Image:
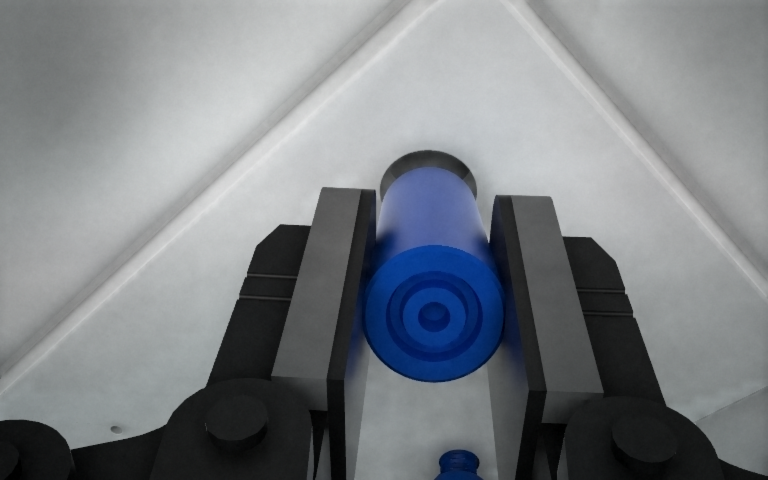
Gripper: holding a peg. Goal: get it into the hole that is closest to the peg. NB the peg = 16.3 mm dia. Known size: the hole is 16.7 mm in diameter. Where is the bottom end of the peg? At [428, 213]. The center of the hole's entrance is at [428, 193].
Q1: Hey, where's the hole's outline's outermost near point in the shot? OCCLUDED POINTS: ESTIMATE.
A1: [429, 150]

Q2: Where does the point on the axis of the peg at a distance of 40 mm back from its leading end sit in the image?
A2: [432, 291]

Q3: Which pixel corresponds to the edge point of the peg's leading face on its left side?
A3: [380, 212]

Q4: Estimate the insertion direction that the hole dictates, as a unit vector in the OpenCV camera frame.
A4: [0.06, -0.58, 0.81]

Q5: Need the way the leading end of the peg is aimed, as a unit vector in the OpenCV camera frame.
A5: [0.04, -0.27, 0.96]

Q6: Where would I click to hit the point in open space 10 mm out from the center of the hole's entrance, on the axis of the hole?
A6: [427, 225]

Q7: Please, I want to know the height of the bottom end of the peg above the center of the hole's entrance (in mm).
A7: 5.7 mm

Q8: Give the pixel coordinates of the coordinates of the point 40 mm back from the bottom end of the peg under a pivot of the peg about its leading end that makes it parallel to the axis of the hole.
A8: [423, 386]

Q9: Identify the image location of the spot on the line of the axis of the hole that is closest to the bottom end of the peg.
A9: [427, 211]

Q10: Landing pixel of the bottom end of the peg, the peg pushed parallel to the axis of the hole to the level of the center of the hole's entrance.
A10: [429, 195]

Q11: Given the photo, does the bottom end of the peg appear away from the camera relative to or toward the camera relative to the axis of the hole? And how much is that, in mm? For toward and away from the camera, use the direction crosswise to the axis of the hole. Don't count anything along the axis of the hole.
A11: Away, 0.5 mm

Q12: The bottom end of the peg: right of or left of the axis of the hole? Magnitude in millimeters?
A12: Right, 0.2 mm

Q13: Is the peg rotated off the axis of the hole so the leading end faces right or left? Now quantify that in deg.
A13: Left, 1.1°

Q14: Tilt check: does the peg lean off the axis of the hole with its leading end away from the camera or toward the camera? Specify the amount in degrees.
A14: Away, 20.2°

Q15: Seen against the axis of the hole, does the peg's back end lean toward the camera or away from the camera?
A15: Toward
